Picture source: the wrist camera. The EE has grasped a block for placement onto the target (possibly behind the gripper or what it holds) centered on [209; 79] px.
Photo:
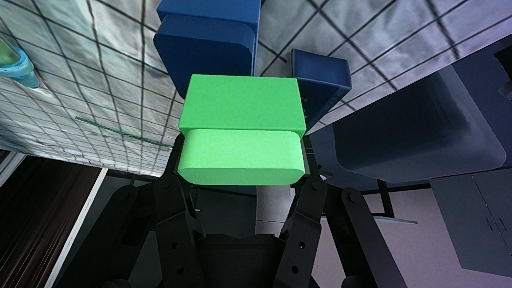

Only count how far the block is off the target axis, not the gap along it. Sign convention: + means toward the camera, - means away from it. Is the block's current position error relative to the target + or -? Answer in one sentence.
The error is -.
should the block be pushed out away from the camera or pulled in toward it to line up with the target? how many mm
pulled in toward the camera, 5.4 mm
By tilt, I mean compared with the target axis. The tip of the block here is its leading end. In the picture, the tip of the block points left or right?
left
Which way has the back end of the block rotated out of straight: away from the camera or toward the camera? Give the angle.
Toward the camera, 5°
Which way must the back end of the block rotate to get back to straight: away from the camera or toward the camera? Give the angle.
Away from the camera, 5°
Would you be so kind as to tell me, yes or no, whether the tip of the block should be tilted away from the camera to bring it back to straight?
No
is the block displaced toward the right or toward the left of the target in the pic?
toward the right
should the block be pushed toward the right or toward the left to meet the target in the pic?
toward the left
